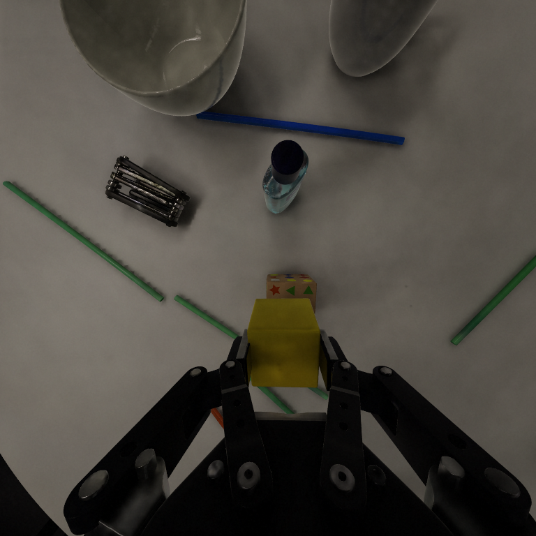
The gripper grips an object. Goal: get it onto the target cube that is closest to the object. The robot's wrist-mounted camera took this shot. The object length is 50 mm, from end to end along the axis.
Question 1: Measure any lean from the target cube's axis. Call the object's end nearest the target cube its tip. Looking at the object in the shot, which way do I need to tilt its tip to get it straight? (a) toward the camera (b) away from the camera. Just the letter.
b

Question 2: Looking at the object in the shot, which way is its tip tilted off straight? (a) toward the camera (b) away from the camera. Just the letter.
a

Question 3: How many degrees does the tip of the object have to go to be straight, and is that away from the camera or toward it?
10°, away from the camera

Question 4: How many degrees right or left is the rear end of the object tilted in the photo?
2° left.

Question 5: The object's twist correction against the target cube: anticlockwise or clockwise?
The twist correction is clockwise.

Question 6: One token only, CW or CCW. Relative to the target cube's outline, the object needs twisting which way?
CW

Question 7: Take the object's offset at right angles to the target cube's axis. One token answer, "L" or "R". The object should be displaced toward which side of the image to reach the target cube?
R

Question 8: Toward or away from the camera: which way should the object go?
Toward the camera
